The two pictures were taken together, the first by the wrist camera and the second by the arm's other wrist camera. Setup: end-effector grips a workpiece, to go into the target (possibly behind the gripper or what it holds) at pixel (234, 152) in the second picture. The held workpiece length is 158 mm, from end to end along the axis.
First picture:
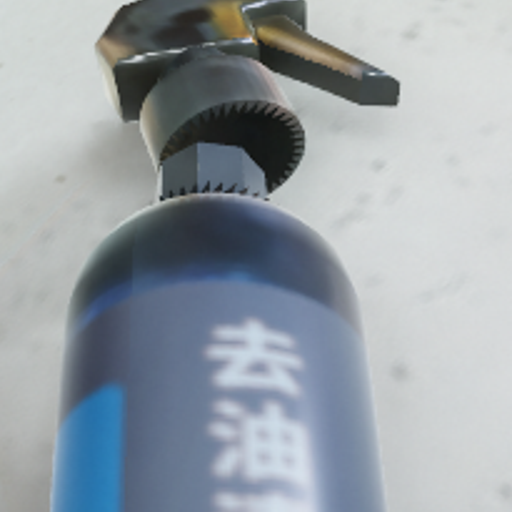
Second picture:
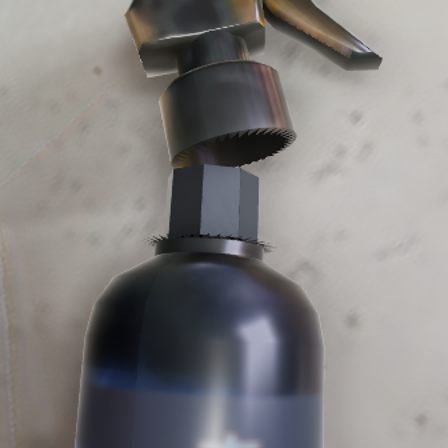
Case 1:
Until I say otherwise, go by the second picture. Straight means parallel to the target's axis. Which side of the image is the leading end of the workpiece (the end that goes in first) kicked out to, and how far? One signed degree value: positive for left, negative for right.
-14°
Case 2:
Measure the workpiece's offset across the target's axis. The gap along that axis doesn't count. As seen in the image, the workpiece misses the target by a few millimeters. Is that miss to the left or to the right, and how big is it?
To the left, 6.1 mm
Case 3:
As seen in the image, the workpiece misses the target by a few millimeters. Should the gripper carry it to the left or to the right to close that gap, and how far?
To the right, 6.1 mm
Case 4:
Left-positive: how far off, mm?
6.1 mm
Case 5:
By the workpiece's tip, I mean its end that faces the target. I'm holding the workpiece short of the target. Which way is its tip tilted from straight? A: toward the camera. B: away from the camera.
B
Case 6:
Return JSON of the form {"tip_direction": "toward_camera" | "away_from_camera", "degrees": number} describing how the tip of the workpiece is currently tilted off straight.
{"tip_direction": "away_from_camera", "degrees": 4}
